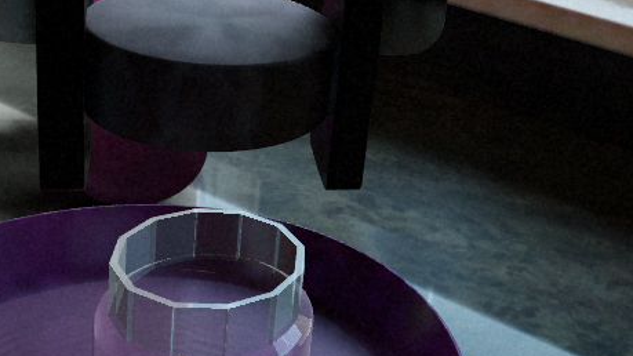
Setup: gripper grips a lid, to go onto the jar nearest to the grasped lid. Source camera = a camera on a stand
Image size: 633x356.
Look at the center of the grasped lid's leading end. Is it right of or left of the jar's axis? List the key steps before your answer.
Bottom at (209, 99), jar at (211, 254)
Gap along the axis ≈ 33.9 mm
Pushed straight on, it lands at (199, 261)
Its miss has a component of 11.5 px left
Scale that way ≈ 5.36 px/mm
Offset = 11.5 / 5.36 = 2.1 mm
So: left
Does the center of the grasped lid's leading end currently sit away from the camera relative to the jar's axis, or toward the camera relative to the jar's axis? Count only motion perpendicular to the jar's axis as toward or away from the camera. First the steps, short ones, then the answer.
Bottom at (209, 99), jar at (211, 254)
Gap along the axis ≈ 33.9 mm
Pushed straight on, it lands at (199, 261)
Its miss has a component of 7.2 px toward the camera
Scale that way ≈ 2.76 px/mm
Offset = 7.2 / 2.76 = 2.6 mm
So: toward
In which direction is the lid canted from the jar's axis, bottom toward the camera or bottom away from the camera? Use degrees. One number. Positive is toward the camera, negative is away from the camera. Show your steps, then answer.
If it were straight, the lid would be seen about 68° from end-on
It's seen about 66° from end-on
Its top leans 68 - 66 = 2° toward the camera, so its bottom points away from the camera
So: -2
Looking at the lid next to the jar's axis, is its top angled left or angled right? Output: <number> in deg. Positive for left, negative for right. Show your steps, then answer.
Bottom at (209, 99)
10 mm back along its center line: (212, 47)
If it were straight, that would be at (212, 47)
The difference has a component of 0.6 px left
At about 5.89 px/mm, that's 0.6 / 5.89 = 0.1 mm
Its top leans asin(0.1 / 10) = 1° that way, so its bottom points right
So: 1
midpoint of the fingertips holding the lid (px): (204, 175)
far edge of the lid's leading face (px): (212, 56)
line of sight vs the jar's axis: 58 deg
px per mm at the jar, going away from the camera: 2.7
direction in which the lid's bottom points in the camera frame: [-0.15, 0.92, 0.35]
